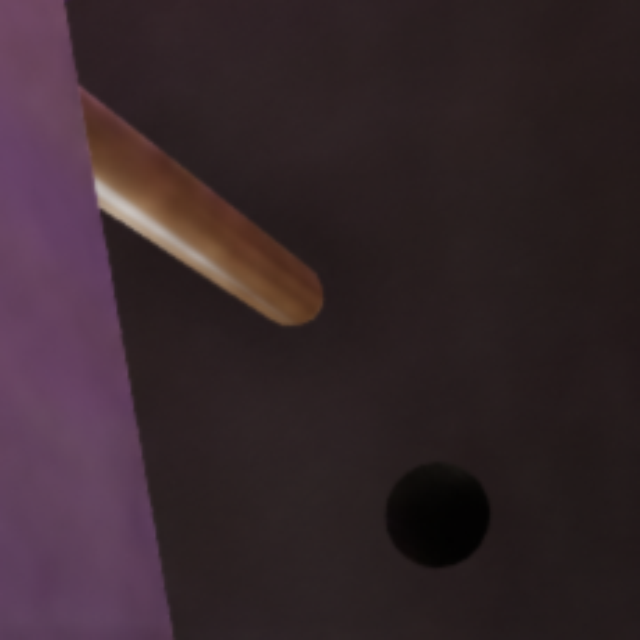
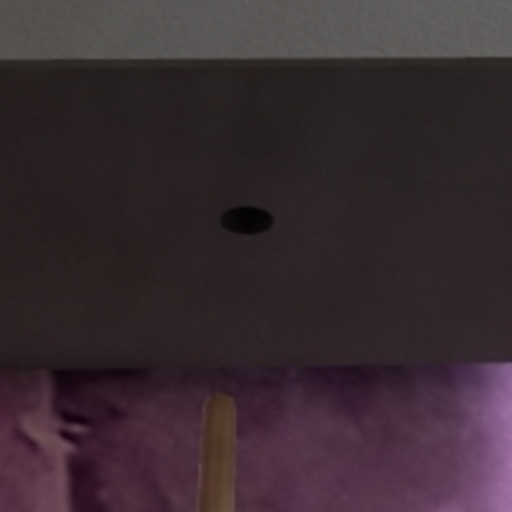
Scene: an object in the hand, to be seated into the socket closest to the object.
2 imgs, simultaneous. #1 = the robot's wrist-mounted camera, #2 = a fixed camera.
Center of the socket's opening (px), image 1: (437, 514)
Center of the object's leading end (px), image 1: (302, 302)
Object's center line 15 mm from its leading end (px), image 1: (197, 226)
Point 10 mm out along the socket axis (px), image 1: (378, 477)
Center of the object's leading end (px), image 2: (220, 395)
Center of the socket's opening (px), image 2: (246, 220)
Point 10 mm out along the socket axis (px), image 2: (244, 288)
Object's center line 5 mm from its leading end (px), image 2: (218, 433)
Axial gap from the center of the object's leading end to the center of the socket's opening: 21.2 mm
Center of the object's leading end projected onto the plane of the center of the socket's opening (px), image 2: (226, 249)
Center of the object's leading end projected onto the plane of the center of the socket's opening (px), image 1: (429, 393)
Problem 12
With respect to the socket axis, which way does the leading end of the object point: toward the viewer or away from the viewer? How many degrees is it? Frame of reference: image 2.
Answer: 0°
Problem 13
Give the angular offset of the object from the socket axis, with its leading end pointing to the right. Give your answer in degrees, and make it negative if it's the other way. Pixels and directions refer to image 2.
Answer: 0
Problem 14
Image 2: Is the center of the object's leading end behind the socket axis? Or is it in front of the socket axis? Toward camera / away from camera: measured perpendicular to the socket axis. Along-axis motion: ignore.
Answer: Behind
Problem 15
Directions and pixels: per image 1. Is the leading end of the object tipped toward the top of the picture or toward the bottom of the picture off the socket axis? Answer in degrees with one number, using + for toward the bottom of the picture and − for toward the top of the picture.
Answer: 0
